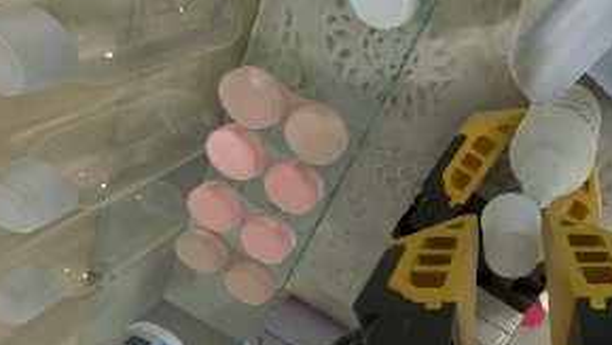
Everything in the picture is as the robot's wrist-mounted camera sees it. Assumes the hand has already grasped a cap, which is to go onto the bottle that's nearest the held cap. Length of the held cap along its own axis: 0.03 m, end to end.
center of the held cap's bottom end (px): [511, 220]
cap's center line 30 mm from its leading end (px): [512, 255]
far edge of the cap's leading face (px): [503, 246]
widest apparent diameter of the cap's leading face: 60 px
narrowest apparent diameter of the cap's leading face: 54 px
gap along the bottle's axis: 13.7 mm
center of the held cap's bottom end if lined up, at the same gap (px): [530, 218]
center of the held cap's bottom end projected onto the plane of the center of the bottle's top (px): [517, 204]
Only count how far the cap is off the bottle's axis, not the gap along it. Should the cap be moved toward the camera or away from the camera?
toward the camera
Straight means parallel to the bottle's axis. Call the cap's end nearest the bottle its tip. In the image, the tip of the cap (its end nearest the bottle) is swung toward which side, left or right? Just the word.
left
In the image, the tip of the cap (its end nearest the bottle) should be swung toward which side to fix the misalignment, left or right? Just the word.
right
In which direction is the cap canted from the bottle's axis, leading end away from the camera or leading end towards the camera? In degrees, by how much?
away, 9 degrees
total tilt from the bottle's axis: 13 degrees
